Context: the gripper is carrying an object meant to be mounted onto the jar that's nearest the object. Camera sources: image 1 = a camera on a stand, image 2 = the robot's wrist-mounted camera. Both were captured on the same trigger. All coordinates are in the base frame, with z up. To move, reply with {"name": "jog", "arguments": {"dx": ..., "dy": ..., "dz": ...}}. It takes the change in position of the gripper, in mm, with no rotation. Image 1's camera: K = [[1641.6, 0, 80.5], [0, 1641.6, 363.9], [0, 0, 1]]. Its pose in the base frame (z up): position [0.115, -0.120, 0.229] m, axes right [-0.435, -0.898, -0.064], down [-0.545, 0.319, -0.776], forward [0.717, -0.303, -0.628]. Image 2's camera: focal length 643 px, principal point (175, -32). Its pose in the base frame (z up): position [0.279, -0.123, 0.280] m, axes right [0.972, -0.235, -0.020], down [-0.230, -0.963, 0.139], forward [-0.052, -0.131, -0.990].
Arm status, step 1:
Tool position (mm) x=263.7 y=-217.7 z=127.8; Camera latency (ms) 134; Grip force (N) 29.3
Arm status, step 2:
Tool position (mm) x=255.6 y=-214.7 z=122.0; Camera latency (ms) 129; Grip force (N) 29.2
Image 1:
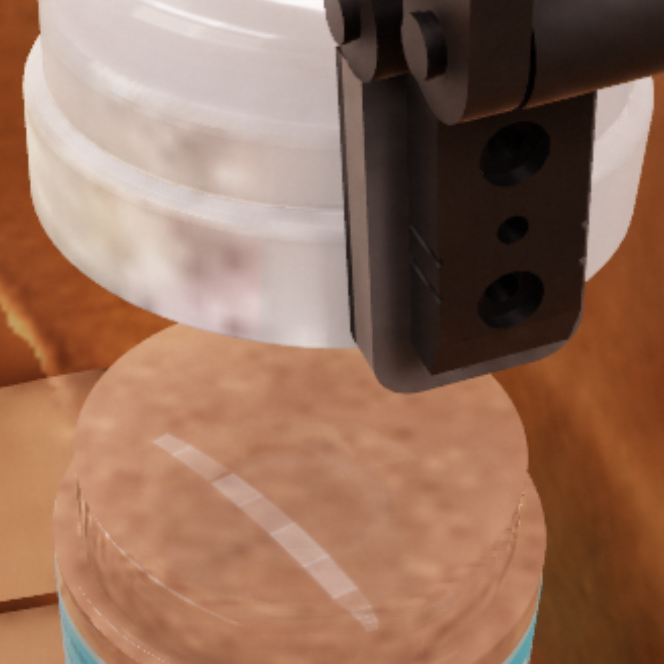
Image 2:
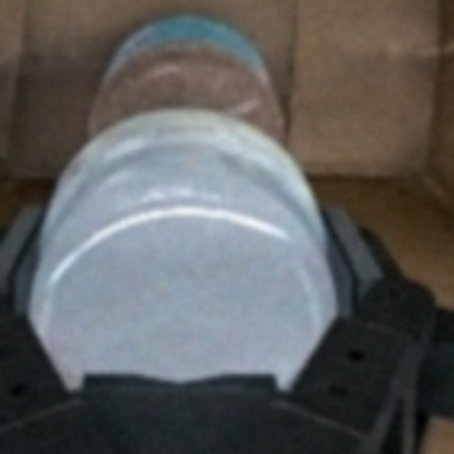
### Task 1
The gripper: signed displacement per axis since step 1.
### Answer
x=-8.1 y=3.0 z=-5.8
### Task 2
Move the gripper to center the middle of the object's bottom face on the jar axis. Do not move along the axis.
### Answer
{"name": "jog", "arguments": {"dx": 1.2, "dy": 2.3, "dz": 0.0}}
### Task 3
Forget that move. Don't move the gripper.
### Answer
{"name": "jog", "arguments": {"dx": 0.0, "dy": 0.0, "dz": 0.0}}
